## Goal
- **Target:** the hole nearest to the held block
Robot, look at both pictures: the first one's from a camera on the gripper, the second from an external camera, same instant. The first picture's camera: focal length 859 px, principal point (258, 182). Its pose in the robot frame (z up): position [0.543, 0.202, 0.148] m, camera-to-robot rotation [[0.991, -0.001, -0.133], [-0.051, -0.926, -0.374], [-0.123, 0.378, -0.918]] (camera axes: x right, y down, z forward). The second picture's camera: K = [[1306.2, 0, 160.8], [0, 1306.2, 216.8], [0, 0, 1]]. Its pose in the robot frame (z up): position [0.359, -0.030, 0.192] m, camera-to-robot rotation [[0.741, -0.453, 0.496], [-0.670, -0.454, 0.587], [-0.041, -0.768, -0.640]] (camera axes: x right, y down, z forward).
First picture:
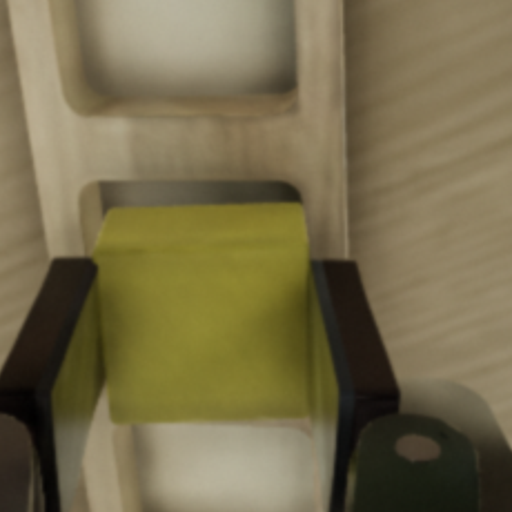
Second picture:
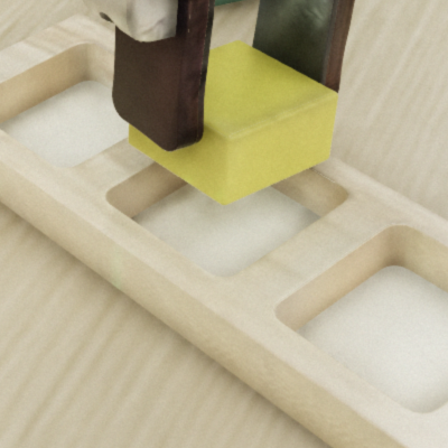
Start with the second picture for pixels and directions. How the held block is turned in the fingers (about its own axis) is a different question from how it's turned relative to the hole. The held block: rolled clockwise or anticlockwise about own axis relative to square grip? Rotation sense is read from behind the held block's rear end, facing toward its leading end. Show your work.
Across its leading end, its midline runs from (180, 123) to (279, 184)
Square in the fingers, that would run from (183, 122) to (276, 185)
So it's rolled about 3° anticlockwise
=> anticlockwise
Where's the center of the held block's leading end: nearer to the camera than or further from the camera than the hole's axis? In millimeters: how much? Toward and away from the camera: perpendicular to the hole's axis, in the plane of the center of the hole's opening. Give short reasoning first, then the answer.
The second picture: leading end at (228, 152), hole at (225, 194)
The first picture: leading end at (209, 287), hole at (195, 282)
Let g be the gap along the axis, d the offset away from the second picture's camera, and s the offset to the right in the second picture
s ≈ 0.6 mm
In the second picture it looks 9.1 mm out along the axis: 0.78 g + 0.63 d = 9.1
In the first picture it looks -0.1 mm out along the axis: 0.52 g - 0.8 d + 0.3 s = -0.1
Solving: g = 7.5 mm, d = 5.2 mm
=> 5.2 mm further
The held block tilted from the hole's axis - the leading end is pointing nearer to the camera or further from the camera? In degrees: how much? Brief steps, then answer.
If it were straight, the held block would be seen about 53° from end-on
It's seen about 59° from end-on
Its rear end leans 59 - 53 = 6° further from the camera, so its leading end points nearer to the camera
=> 6° nearer
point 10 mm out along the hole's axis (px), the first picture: (184, 311)
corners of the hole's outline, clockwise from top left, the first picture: (75, 181), (302, 181), (309, 377), (102, 371)
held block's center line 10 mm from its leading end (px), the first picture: (207, 317)
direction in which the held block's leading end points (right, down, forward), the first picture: [-0.02, -0.36, 0.93]
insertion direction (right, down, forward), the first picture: [0.12, -0.38, 0.92]
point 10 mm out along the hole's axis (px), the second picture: (225, 157)
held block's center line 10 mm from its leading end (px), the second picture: (232, 112)
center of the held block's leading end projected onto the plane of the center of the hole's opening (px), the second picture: (228, 179)
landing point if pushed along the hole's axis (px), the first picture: (216, 266)
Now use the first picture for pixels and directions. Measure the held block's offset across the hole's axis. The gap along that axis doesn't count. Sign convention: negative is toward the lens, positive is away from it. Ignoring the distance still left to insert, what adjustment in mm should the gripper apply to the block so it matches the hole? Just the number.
4.6
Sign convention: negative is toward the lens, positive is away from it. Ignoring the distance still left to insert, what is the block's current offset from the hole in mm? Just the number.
-4.6
